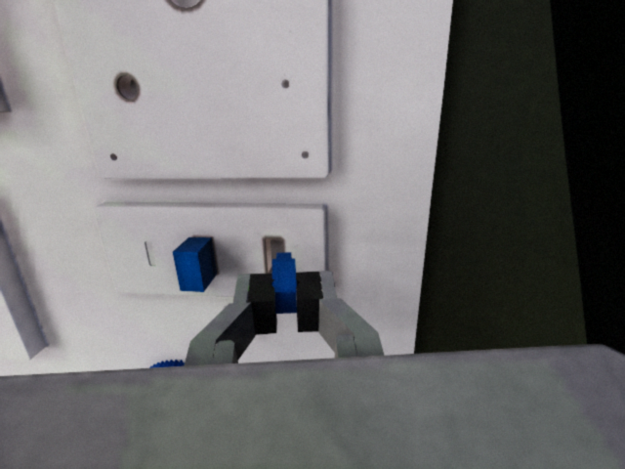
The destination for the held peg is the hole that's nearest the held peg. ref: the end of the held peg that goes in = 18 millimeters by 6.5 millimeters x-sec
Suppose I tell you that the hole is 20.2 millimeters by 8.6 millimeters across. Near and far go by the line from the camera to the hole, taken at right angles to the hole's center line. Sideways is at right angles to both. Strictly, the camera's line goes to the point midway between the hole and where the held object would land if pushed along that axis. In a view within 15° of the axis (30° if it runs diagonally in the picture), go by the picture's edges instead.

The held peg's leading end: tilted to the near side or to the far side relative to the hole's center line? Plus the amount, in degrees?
4° to the far side
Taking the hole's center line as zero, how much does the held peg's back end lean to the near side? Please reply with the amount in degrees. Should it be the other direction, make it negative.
4
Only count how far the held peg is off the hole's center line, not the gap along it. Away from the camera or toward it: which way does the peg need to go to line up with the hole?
away
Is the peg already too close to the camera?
Yes
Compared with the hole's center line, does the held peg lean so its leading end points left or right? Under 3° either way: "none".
Left
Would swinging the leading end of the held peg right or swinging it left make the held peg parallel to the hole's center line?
Right
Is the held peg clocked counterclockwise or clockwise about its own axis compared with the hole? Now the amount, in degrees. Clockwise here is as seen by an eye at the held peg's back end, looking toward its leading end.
0°
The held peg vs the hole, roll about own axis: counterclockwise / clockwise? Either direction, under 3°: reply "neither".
neither
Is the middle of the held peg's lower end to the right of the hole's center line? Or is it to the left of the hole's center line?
Right
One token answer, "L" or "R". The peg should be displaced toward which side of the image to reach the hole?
L
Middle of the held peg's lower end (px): (285, 270)
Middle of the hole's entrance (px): (274, 257)
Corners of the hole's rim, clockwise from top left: (264, 238), (281, 239), (283, 275), (267, 274)
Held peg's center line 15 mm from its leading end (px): (285, 288)
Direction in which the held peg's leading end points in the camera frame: [-0.07, -0.38, 0.92]
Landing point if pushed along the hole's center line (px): (292, 249)
